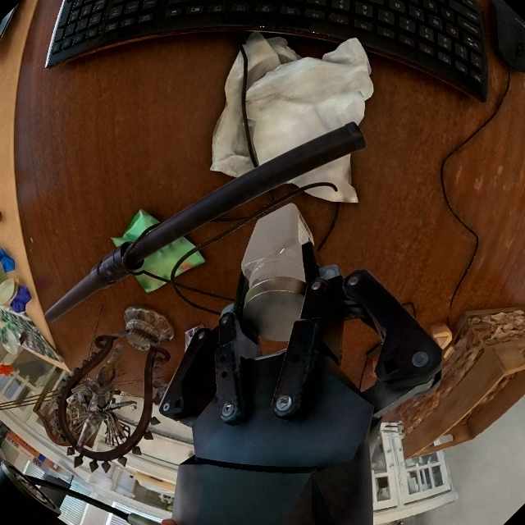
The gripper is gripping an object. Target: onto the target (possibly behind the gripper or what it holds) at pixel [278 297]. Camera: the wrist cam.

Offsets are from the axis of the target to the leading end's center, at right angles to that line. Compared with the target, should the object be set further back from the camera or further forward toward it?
Further forward

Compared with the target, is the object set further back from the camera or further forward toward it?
Further back

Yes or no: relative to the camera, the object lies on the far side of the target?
Yes

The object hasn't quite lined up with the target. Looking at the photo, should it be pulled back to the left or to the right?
It should be pulled back to the left.

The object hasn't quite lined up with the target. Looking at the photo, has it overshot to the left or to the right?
It has overshot to the right.

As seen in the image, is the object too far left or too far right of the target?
Too far right

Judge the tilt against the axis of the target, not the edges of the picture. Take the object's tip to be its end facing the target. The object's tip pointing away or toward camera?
toward
